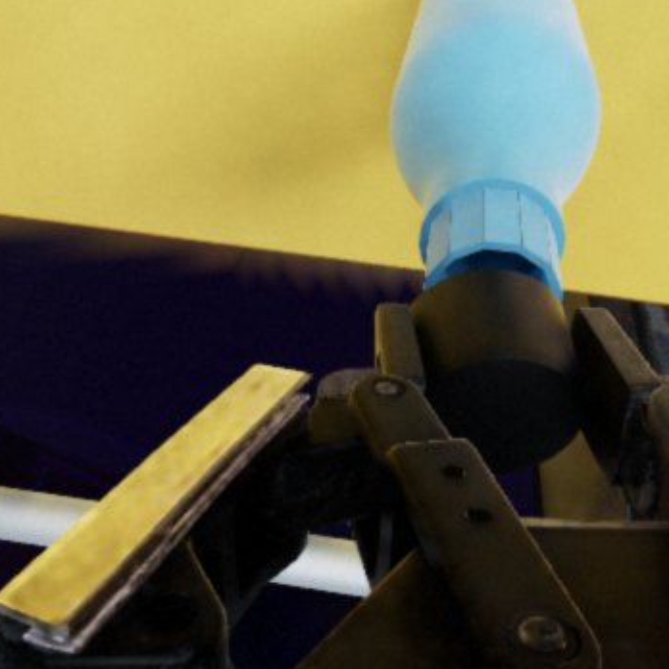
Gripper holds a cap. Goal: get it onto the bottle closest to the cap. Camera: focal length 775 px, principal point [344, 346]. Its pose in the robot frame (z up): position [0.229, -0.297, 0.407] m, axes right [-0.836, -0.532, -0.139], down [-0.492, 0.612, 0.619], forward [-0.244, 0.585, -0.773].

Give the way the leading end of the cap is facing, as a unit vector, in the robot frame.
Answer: [0.15, 0.00, -0.99]

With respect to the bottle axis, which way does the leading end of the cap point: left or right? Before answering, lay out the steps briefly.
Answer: Leading end at [481, 333]
20 mm back along its center line: [492, 398]
If it were straight, that would be at [481, 391]
The difference has a component of 11.2 px right
At about 4.87 px/mm, that's 11.2 / 4.87 = 2.3 mm
Its back end leans asin(2.3 / 20) = 7° that way, so its leading end points left
Answer: Left

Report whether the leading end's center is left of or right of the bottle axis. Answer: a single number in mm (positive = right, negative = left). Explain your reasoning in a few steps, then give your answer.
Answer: Leading end at [481, 333], bottle at [491, 301]
Gap along the axis ≈ 5.4 mm
Pushed straight on, it lands at [481, 319]
Its miss has a component of 9.7 px left
Scale that way ≈ 4.39 px/mm
Offset = 9.7 / 4.39 = 2.2 mm
Answer: -2.2

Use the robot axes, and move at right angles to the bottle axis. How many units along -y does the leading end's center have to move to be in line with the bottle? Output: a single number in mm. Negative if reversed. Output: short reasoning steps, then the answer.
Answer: Move right ≈ 2.2 mm, along [-0.78, -0.63, 0.00]
Move farther from the camera ≈ -5.0 mm, along [-0.63, 0.78, 0.00]
y: 2.2 × -0.63 + -5.0 × 0.78 = -5.3 mm
Answer: 5.3

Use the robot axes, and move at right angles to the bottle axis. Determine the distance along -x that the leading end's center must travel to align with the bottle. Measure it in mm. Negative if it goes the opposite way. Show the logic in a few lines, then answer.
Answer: Move right ≈ 2.2 mm, along [-0.78, -0.63, 0.00]
Move farther from the camera ≈ -5.0 mm, along [-0.63, 0.78, 0.00]
x: 2.2 × -0.78 + -5.0 × -0.63 = 1.4 mm
Answer: -1.4

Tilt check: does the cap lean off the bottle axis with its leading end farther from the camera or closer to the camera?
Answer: Closer

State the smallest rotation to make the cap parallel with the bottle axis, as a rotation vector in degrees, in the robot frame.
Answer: [0, 9, 0]

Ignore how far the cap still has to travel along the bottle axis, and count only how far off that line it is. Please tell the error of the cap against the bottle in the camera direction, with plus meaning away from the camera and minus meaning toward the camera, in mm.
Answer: +5.0 mm

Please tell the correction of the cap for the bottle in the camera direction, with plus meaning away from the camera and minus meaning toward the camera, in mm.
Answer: -5.0 mm

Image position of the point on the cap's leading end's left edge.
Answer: [399, 340]

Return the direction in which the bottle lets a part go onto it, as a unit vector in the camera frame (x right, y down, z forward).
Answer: [0.14, -0.62, 0.77]

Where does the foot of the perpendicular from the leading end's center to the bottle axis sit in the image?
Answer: [491, 315]
